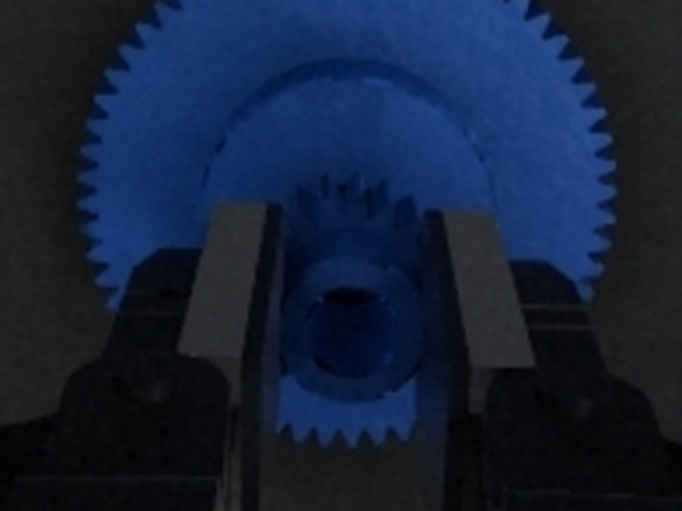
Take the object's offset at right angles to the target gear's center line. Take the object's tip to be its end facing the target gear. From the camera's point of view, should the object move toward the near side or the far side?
Toward the near side.

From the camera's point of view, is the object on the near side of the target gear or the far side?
The far side.

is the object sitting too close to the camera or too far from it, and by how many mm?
too far from the camera, 4.5 mm
